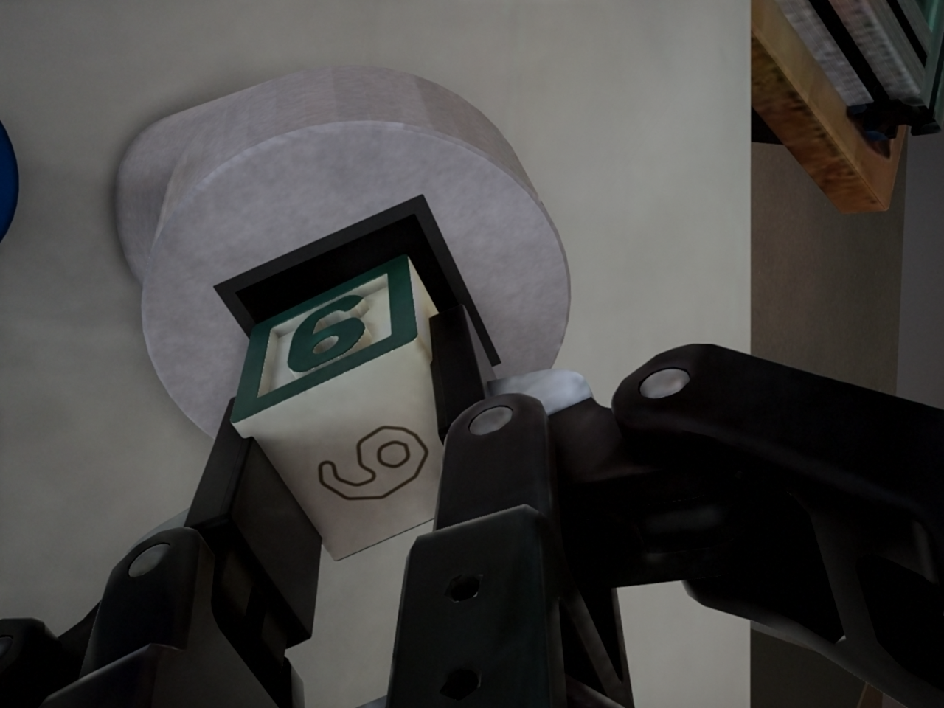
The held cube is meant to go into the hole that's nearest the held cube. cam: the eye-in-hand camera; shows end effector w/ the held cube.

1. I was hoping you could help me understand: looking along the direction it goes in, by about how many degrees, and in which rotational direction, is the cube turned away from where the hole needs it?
2° counterclockwise

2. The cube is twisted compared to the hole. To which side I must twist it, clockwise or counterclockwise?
Clockwise

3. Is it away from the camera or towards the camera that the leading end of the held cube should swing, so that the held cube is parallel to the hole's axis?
Towards

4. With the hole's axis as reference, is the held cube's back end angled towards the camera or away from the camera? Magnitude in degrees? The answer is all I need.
Towards, 7°

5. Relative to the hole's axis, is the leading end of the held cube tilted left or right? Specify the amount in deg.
Right, 3°

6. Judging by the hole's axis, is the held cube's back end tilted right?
No

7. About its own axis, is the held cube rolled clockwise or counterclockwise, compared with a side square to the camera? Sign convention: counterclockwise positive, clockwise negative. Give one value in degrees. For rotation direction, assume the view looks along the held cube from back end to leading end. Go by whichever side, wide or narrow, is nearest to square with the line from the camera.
26

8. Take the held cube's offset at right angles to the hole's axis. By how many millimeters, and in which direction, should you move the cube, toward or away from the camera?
3.9 mm toward the camera

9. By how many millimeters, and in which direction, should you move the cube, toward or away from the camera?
3.9 mm toward the camera

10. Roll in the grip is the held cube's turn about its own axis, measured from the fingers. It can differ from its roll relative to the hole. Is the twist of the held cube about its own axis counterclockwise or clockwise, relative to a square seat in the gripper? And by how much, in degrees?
Counterclockwise, 2°

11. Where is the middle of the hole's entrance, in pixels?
(366, 327)

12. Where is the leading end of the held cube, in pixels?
(369, 358)

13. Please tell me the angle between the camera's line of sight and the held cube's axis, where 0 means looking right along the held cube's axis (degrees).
29°

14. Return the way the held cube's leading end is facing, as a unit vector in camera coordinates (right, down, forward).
[-0.12, -0.49, 0.86]

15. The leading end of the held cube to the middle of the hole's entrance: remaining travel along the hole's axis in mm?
3.9 mm

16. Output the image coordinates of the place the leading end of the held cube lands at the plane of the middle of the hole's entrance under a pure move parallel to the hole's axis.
(368, 345)
